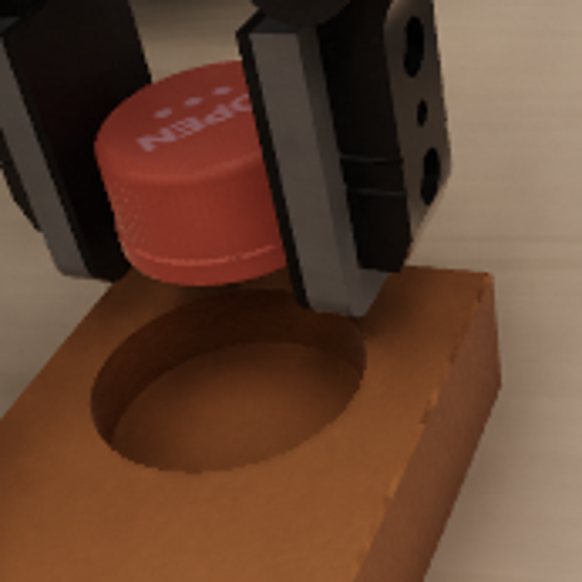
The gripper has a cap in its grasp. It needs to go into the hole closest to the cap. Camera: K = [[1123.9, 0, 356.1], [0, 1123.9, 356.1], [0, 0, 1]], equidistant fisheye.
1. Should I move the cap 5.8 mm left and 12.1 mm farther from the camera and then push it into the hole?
No. That move goes the wrong way. Tilt the cap's back end 3° farther from the camera, pivoting on its leading end. Shift the cap 5.8 mm left and 12.1 mm closer to the camera. Then slide it straight in.
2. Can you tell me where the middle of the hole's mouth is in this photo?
(225, 372)
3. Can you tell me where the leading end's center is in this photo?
(233, 214)
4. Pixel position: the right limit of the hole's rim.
(362, 337)
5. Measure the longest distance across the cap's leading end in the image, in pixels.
231 px
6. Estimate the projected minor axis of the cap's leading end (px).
124 px
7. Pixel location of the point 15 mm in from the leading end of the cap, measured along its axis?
(207, 110)
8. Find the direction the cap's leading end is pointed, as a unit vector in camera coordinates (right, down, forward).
[0.15, 0.74, 0.65]
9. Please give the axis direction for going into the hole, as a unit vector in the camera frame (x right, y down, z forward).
[0.14, 0.77, 0.62]
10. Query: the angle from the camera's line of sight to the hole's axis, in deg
53°
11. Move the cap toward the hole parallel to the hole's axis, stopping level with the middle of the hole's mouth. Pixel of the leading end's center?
(256, 307)
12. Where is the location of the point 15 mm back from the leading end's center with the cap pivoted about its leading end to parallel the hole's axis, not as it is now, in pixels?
(208, 107)
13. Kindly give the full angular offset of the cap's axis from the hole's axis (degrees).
3°
